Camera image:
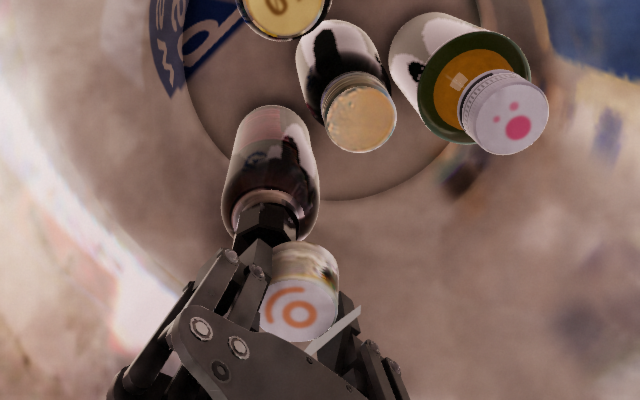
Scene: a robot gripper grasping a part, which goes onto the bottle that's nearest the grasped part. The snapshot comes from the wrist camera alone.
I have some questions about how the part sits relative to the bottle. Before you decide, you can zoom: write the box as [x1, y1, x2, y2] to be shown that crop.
[170, 150, 380, 360]
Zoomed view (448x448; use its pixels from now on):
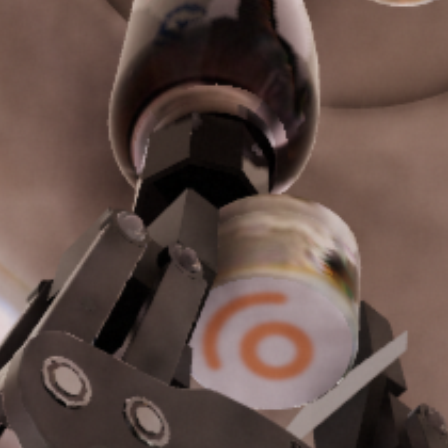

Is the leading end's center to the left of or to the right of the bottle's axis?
right

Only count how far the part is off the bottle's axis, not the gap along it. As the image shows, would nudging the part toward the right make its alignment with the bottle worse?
Yes

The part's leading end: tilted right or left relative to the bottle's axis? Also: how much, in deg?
right, 4°

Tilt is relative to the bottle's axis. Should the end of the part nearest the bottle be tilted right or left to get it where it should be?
left

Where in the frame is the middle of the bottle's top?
(199, 216)

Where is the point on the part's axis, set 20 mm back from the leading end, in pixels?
(267, 340)

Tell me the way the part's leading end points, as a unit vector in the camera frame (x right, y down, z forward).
[0.00, -0.46, 0.89]

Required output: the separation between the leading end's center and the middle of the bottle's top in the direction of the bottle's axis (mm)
12.5 mm

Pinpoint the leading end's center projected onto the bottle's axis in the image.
(196, 256)

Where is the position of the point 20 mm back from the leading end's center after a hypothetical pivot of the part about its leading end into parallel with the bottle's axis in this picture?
(275, 342)

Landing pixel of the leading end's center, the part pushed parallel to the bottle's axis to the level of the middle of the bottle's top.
(272, 226)

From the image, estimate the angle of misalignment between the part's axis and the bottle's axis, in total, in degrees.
4°
